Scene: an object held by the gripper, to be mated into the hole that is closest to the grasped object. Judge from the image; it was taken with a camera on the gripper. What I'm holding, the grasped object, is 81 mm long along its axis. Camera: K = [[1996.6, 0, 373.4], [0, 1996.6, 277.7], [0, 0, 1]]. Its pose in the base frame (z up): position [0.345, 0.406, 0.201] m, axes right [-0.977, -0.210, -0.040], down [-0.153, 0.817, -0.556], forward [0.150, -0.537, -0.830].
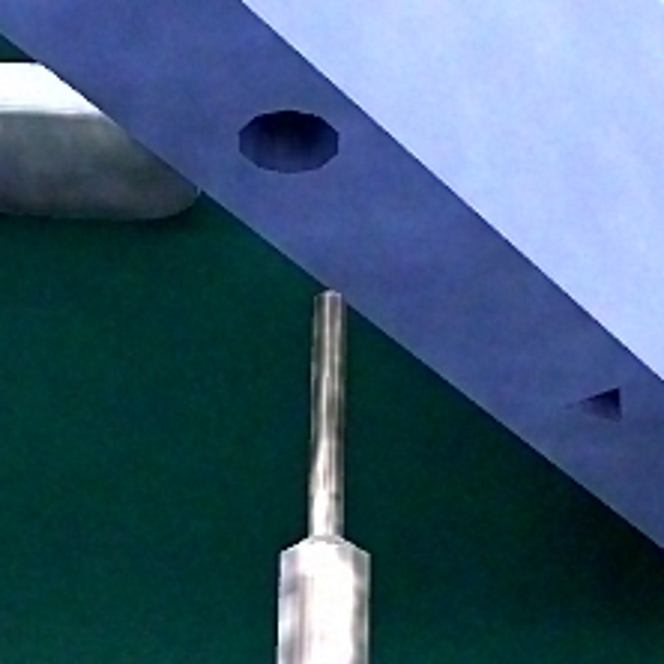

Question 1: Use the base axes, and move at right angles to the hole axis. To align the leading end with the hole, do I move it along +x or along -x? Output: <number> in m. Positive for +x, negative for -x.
0.0035
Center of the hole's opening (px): (288, 142)
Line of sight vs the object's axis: 62°

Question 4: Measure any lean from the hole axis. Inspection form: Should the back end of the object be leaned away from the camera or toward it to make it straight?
The back end should be leaned 6° toward the camera.

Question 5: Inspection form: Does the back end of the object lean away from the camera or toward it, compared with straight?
The back end leans 6° away from the camera.
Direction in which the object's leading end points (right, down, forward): [0.01, -0.88, 0.47]
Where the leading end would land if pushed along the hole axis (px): (334, 111)

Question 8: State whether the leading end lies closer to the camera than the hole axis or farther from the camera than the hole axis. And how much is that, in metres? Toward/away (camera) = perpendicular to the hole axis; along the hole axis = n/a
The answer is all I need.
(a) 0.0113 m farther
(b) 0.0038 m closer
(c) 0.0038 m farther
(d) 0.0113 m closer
b
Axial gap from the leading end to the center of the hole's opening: 0.0159 m

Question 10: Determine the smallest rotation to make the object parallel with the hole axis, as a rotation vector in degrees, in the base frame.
[5, 1, 0]

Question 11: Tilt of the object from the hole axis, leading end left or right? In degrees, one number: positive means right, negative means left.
0

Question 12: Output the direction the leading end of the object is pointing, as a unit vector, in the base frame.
[0.20, -0.98, 0.10]
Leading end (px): (330, 294)
